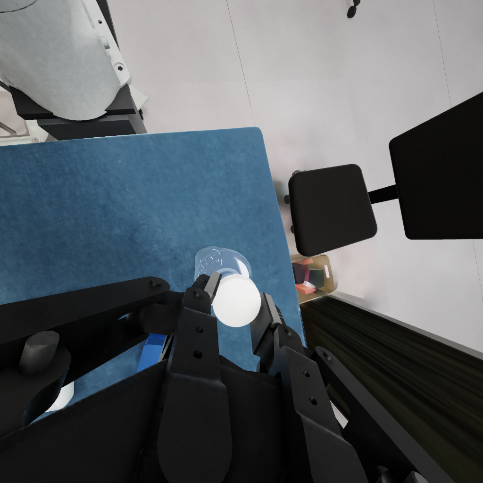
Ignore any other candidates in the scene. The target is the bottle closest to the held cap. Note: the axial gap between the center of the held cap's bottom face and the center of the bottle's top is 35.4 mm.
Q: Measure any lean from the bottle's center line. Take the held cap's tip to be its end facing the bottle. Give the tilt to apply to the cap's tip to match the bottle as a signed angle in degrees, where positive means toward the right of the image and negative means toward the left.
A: -10°
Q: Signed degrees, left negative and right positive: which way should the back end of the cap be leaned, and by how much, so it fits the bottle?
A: +10°
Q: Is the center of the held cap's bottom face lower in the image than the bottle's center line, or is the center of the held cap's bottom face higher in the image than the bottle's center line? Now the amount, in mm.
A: 0.3 mm higher
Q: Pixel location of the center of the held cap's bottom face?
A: [235, 296]
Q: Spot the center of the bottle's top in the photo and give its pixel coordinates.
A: [226, 285]
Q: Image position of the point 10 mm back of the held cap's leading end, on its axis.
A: [236, 300]
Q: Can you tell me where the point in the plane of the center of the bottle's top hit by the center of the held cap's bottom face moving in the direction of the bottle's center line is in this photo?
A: [227, 285]
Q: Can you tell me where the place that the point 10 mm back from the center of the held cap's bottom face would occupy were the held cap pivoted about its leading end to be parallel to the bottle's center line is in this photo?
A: [239, 301]
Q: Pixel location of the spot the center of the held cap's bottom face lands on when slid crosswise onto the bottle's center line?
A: [235, 297]
